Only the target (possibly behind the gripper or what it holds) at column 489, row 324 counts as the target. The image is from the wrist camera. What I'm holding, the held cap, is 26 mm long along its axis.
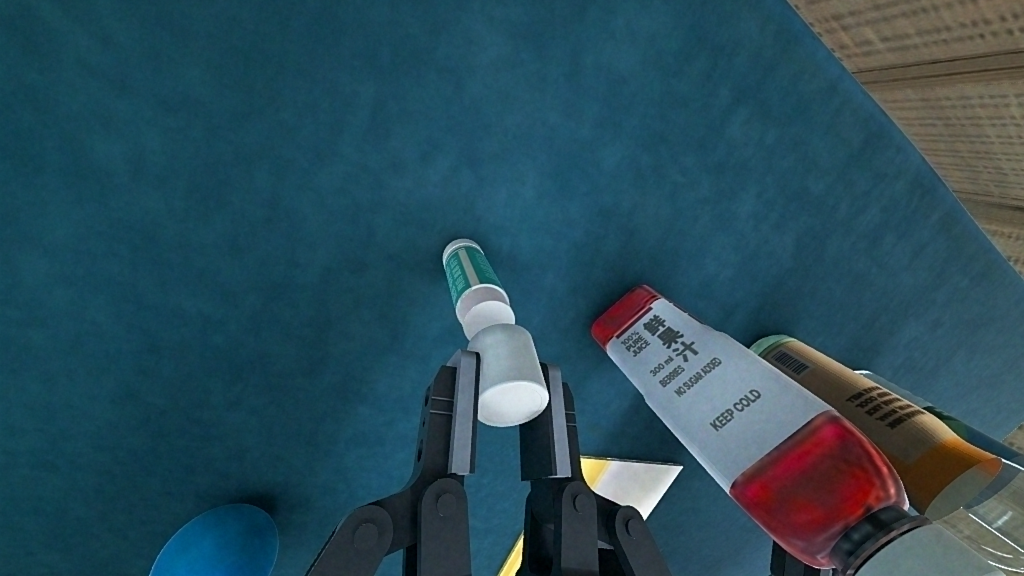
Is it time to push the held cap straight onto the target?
Not yet. Tilt the held cap's rear end 9° to the right and 12° toward the viewer, pivoting on its leading end. Shift the held cap 0.5 mm to the left and 2.1 mm toward the viewer. Then push it straight on.

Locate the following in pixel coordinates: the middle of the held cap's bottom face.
x=500, y=346

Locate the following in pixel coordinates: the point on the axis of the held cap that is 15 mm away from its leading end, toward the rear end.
x=506, y=378

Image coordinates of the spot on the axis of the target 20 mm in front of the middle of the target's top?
x=500, y=351

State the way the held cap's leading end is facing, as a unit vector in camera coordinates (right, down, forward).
[-0.17, -0.62, 0.77]

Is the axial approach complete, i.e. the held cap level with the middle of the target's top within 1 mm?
no

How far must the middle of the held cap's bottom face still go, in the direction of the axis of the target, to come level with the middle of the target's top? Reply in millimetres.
14.3 mm

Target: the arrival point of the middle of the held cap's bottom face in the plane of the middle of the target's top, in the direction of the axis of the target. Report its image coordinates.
x=492, y=327

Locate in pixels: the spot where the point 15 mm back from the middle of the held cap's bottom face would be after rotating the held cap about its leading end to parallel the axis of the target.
x=510, y=371

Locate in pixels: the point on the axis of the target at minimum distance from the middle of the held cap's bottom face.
x=497, y=343

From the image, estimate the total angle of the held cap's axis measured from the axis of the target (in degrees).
14
